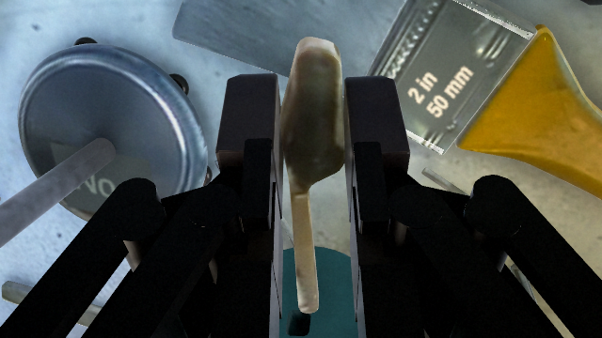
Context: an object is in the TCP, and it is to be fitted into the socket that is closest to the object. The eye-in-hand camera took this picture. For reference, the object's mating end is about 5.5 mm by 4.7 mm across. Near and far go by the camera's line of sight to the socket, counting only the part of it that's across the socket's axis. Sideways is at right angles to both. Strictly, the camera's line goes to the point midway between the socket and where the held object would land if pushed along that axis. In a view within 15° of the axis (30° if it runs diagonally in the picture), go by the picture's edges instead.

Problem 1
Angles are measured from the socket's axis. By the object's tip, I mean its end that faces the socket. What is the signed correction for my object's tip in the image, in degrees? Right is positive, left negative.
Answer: 14.9°
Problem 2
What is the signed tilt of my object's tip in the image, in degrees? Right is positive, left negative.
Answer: -14.9°
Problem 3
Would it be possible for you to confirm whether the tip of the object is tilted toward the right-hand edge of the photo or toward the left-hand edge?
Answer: It is tilted toward the left-hand edge.
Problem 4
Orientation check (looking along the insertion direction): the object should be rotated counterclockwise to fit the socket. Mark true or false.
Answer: False
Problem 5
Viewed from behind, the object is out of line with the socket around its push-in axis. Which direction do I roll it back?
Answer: Clockwise
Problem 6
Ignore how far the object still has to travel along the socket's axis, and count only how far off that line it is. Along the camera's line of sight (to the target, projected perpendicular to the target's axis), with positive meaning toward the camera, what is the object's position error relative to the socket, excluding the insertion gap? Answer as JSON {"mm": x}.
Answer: {"mm": 12.4}
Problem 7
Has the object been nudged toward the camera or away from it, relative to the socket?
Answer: Toward it
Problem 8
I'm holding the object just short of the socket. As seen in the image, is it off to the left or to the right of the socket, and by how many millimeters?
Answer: To the right, 4.6 mm
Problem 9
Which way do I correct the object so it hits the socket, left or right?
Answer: left
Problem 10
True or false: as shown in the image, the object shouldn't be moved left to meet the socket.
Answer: False
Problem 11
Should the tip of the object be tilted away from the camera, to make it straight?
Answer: Yes
